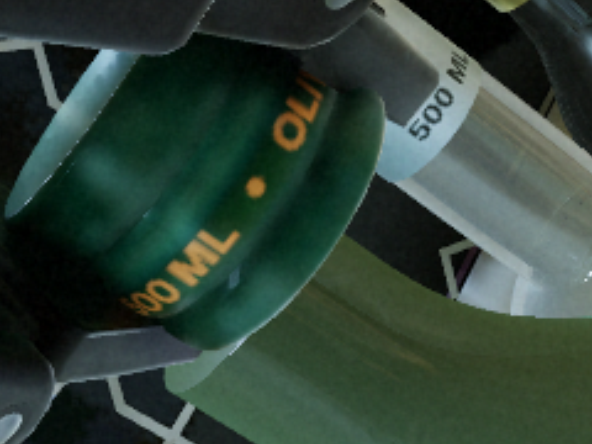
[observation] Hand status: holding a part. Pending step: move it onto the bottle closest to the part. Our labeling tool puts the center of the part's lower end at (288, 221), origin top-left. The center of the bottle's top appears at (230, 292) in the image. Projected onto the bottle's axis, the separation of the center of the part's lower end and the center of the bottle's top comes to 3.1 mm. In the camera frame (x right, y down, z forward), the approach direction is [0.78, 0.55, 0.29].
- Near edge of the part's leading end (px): (340, 247)
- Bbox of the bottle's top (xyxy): [164, 197, 300, 393]
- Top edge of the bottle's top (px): (294, 198)
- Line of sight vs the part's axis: 71°
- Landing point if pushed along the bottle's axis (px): (313, 238)
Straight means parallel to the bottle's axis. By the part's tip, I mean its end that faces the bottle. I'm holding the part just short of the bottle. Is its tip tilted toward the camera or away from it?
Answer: Away from the camera.
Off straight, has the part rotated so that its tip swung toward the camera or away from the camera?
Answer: Away from the camera
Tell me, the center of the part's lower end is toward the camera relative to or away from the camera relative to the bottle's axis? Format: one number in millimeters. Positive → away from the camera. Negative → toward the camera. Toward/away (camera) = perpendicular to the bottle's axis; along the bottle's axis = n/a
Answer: -13.3
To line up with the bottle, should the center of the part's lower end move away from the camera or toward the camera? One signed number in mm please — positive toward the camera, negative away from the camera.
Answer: -13.3
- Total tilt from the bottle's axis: 2°
